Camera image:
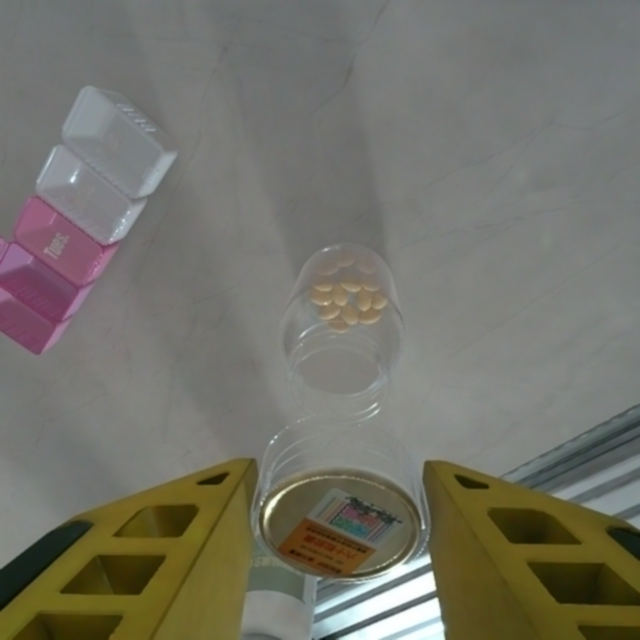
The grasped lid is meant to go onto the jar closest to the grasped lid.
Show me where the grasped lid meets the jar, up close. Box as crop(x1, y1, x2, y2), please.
crop(120, 250, 470, 600)
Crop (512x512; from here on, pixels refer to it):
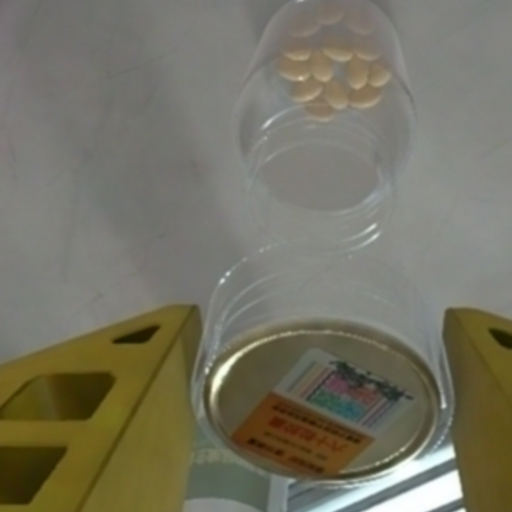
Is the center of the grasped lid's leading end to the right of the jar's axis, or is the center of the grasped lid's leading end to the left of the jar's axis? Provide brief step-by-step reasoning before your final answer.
Leading end at (321, 328), jar at (317, 203)
Gap along the axis ≈ 30.7 mm
Pushed straight on, it lands at (327, 218)
Its miss has a component of 11.6 px right
Scale that way ≈ 4.58 px/mm
Offset = 11.6 / 4.58 = 2.5 mm
Answer: right
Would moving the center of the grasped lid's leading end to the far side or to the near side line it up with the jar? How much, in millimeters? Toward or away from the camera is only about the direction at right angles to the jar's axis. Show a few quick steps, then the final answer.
Leading end at (321, 328), jar at (317, 203)
Gap along the axis ≈ 30.7 mm
Pushed straight on, it lands at (327, 218)
Its miss has a component of 13.8 px to the far side
Scale that way ≈ 3.76 px/mm
Offset = 13.8 / 3.76 = 3.7 mm
Answer: near side, 3.7 mm
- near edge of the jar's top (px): (321, 135)
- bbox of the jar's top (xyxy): [241, 136, 394, 263]
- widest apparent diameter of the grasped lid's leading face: 229 px
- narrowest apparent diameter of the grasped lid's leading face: 167 px
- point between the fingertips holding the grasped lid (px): (320, 327)
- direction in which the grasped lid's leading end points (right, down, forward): [0.06, -0.43, 0.90]
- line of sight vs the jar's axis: 36°
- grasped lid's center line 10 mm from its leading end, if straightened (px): (318, 380)
